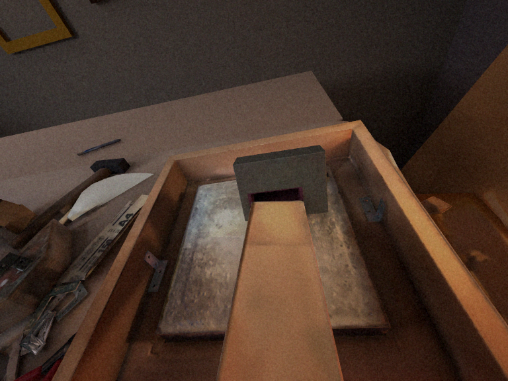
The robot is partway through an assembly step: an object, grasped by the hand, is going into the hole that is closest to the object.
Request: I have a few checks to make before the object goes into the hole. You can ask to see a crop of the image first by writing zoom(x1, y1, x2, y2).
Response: zoom(140, 81, 440, 381)
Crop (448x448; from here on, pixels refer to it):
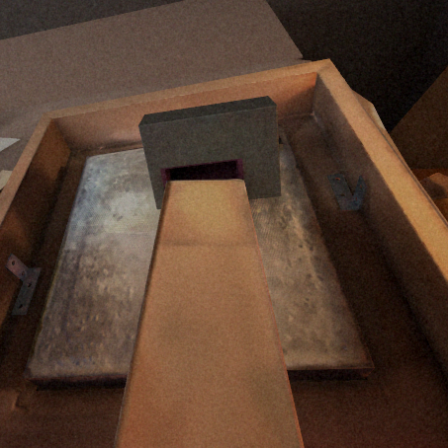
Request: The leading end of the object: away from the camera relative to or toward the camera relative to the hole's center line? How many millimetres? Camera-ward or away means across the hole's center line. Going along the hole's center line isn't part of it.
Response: Away, 2.1 mm
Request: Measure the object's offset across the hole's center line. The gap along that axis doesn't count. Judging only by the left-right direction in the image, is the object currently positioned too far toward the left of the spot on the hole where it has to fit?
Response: No
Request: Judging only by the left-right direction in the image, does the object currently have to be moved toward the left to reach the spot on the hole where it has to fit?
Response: Yes
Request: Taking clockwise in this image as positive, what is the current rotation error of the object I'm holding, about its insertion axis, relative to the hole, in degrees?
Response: +6°
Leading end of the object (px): (204, 189)
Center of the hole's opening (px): (202, 175)
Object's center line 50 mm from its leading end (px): (206, 239)
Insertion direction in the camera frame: [0.08, -0.41, 0.91]
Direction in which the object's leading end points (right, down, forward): [0.08, -0.41, 0.91]
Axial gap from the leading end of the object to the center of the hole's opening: 15.4 mm
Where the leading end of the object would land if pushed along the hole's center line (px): (204, 178)
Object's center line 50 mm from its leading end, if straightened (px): (206, 239)
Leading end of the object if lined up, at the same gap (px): (202, 186)
